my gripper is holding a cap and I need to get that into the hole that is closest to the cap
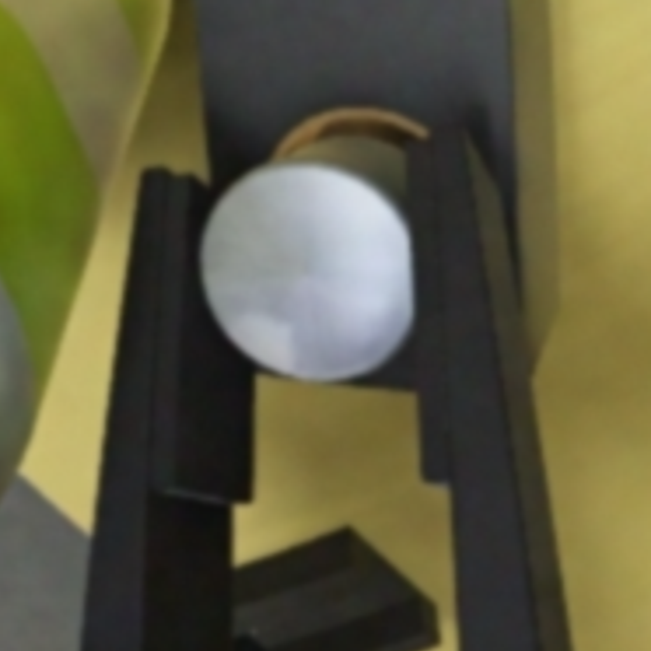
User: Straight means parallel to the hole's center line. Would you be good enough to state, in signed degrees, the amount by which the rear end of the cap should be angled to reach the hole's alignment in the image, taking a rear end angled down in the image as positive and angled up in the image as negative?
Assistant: +6°
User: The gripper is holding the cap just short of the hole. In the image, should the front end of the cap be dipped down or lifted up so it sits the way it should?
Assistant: up
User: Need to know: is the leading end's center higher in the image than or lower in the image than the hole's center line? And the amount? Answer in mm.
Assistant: higher, 2 mm
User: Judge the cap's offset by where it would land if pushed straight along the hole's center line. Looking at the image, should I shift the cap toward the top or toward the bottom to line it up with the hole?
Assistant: Shift it toward the bottom of the image.
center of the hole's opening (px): [366, 220]
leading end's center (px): [354, 233]
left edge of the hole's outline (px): [268, 207]
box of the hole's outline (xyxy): [268, 118, 470, 315]
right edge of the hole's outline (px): [470, 230]
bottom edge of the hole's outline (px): [366, 315]
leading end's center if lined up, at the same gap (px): [340, 244]
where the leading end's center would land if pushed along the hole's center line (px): [379, 210]
